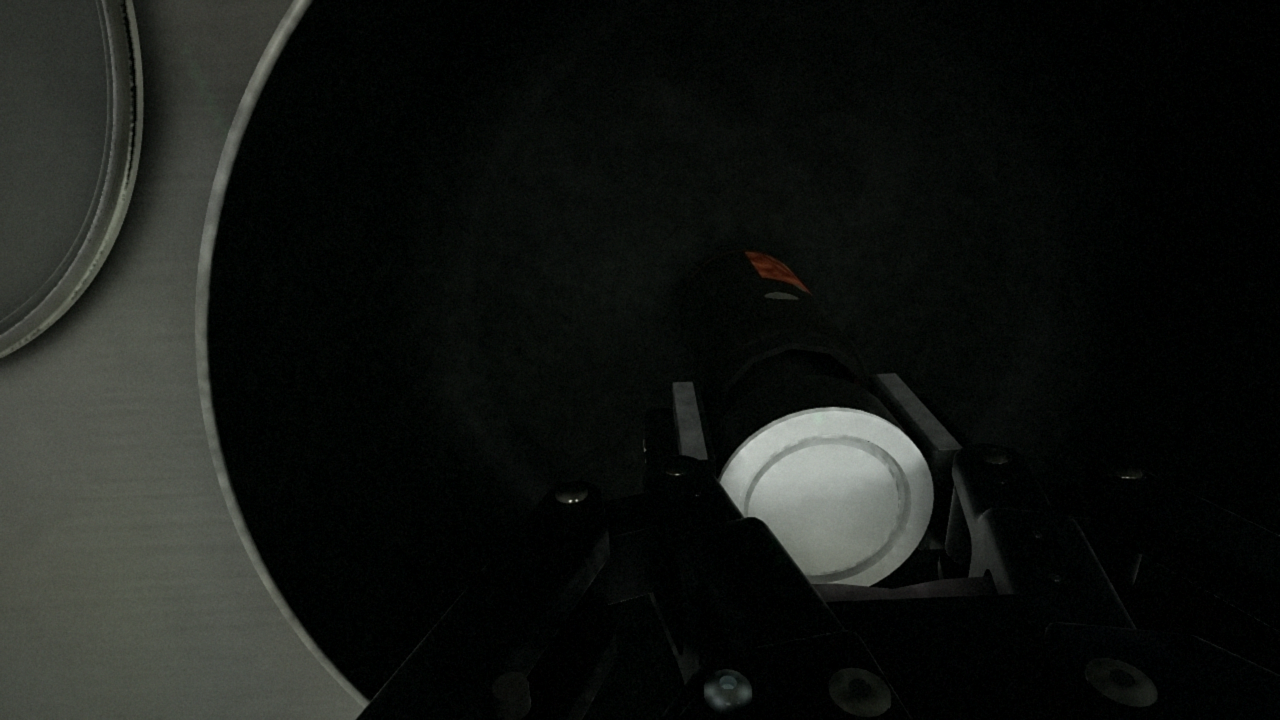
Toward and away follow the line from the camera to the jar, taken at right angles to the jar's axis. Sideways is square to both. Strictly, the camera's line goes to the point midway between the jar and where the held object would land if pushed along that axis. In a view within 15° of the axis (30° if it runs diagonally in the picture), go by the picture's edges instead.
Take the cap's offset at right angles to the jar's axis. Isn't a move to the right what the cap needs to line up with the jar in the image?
Yes

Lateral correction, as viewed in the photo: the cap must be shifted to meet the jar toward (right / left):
Right

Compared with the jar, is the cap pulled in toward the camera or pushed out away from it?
Pushed out

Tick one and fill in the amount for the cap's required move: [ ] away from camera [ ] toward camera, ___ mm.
Toward camera, 3.2 mm

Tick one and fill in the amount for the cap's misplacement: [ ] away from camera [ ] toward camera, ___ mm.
Away from camera, 3.2 mm
